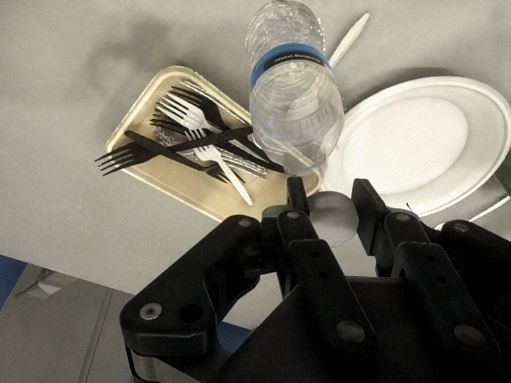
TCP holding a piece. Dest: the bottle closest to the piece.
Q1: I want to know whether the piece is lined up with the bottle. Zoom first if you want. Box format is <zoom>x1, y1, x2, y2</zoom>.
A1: <zoom>230, 140, 360, 270</zoom>
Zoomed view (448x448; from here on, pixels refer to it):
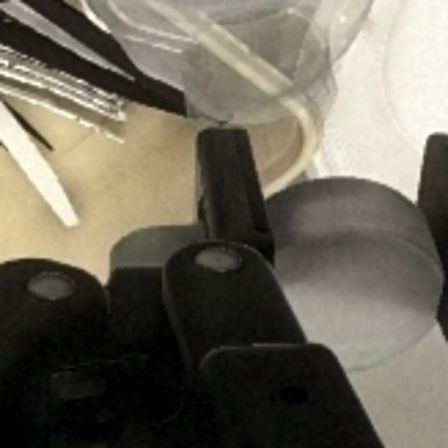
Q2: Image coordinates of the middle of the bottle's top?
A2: [261, 105]
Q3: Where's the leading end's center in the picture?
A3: [327, 249]
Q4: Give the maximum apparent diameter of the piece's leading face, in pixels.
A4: 204
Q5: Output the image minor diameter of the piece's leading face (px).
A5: 143
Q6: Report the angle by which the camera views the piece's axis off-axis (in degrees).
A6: 45
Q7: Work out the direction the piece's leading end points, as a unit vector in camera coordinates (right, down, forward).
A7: [0.01, -0.64, 0.77]
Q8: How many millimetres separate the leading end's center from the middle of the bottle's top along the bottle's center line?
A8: 26.8 mm
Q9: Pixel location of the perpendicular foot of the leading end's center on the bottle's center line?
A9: [283, 228]
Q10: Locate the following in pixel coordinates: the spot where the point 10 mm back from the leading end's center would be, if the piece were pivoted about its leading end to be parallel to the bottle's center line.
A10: [338, 303]
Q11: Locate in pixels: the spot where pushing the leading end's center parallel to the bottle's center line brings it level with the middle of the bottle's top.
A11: [301, 126]
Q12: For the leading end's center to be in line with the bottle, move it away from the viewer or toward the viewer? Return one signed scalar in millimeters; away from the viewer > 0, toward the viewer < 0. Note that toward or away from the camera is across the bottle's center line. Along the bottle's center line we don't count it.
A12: -6.4
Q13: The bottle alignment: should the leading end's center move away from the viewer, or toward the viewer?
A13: Toward
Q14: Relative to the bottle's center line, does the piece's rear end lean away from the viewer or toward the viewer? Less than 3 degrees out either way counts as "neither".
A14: Toward
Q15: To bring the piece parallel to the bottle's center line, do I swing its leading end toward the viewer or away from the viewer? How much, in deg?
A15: 6 degrees toward
